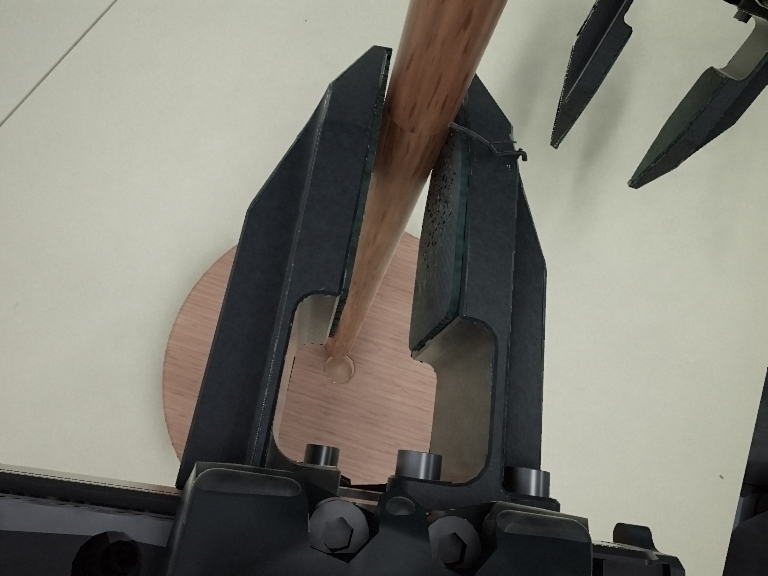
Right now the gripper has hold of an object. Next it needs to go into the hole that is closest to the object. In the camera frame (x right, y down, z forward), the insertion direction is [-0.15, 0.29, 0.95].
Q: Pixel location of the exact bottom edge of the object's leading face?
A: (337, 359)
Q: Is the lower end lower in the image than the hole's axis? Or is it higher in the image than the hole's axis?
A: Higher
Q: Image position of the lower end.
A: (337, 345)
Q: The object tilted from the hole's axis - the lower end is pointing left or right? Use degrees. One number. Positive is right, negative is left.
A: -1.4
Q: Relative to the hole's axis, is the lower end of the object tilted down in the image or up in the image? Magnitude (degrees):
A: Down, 4.5°
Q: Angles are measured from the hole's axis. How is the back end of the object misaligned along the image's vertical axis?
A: Tilted up
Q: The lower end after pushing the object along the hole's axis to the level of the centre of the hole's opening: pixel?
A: (337, 346)
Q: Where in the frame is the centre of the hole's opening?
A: (339, 368)
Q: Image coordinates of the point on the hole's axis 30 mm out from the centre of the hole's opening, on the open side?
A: (345, 356)
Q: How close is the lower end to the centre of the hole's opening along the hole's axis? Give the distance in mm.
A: Can't tell exactly when looking along the axis: probably 0 to 10 mm. A side view would settle it.
